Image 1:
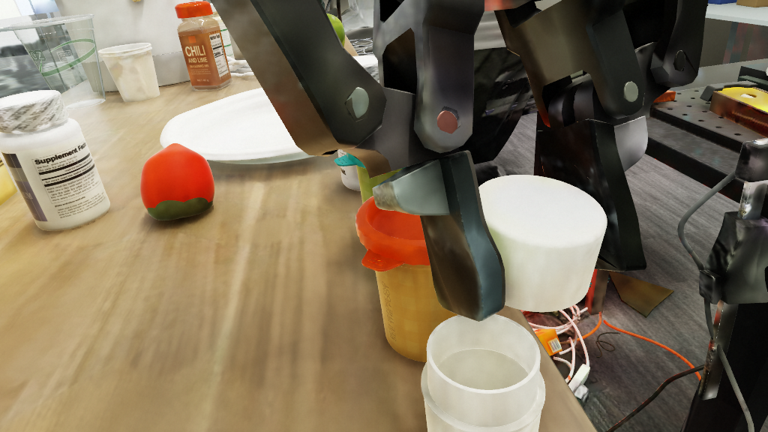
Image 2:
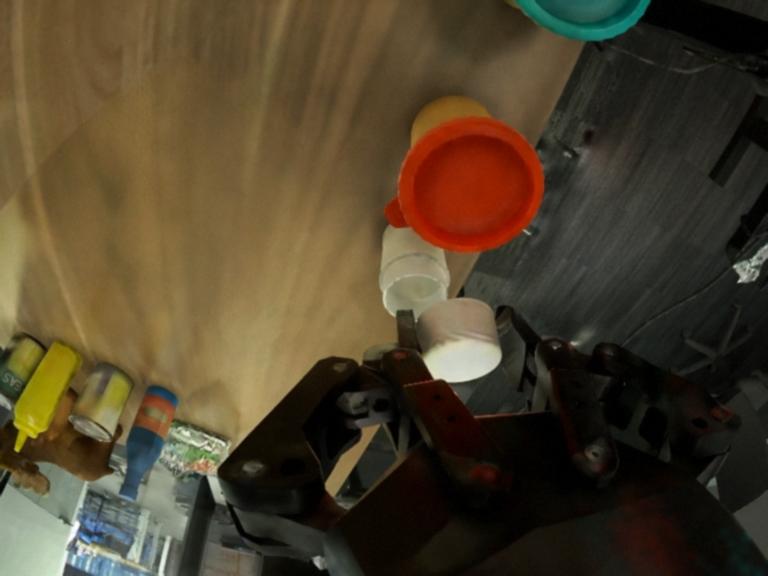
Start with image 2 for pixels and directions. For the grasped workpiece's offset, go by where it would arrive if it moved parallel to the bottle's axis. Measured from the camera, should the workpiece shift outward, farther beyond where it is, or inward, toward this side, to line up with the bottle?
Outward
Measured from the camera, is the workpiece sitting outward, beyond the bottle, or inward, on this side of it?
Inward
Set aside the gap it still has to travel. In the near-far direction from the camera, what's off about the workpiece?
It's too near the camera.
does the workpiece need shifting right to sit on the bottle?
no
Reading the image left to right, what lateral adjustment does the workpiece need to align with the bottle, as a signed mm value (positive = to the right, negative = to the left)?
-16 mm
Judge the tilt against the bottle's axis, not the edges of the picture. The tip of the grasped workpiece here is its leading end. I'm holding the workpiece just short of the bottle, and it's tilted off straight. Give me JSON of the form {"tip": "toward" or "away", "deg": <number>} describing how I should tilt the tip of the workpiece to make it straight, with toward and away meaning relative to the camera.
{"tip": "away", "deg": 8}
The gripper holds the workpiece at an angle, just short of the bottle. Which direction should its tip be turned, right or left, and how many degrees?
Right, 2 degrees
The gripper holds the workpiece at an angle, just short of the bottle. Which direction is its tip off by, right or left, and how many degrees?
Left, 2 degrees
